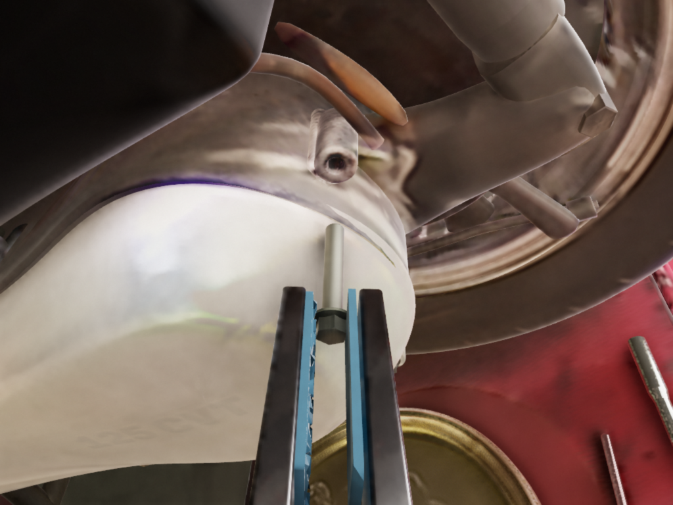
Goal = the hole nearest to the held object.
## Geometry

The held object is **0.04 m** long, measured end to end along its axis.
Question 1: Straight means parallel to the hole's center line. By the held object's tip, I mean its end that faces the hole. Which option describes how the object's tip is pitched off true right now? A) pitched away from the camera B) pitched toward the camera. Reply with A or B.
B

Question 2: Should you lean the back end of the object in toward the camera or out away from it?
toward

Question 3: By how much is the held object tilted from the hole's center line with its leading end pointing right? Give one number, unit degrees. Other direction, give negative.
-2

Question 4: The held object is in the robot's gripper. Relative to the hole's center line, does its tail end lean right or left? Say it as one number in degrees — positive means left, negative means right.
-2

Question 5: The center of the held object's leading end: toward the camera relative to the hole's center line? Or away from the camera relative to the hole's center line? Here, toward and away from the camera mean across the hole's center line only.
away

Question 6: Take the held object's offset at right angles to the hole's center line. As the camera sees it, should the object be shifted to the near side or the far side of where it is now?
the near side
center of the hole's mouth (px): (335, 165)
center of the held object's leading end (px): (334, 228)
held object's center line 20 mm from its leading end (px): (333, 278)
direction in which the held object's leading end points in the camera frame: [0.02, -0.77, 0.63]

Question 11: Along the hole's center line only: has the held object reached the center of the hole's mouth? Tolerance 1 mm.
no
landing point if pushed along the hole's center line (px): (337, 186)
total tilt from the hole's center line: 7 degrees
